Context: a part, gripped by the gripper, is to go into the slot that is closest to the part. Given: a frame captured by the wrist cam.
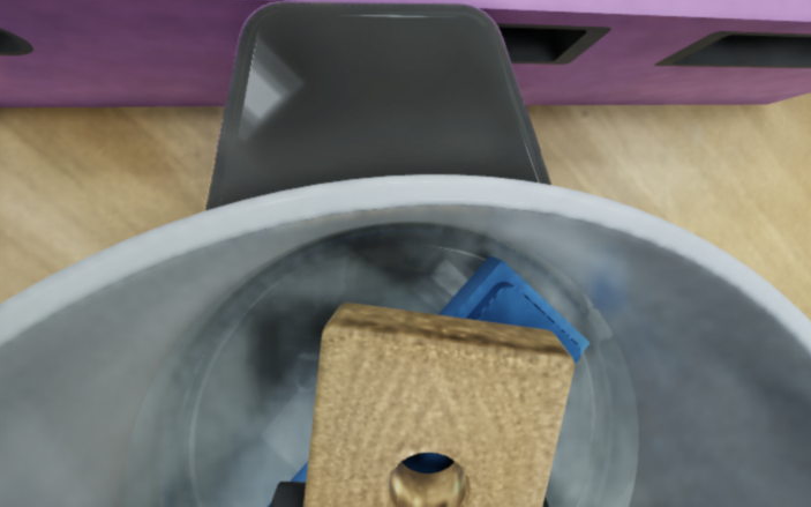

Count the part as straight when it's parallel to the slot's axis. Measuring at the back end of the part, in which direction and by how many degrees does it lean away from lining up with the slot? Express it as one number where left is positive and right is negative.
+12°
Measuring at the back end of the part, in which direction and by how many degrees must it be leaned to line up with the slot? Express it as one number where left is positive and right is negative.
-12°
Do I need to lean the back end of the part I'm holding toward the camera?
Yes.
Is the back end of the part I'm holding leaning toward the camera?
No.
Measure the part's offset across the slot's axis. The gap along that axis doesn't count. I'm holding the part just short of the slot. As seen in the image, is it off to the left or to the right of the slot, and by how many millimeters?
To the left, 2 mm
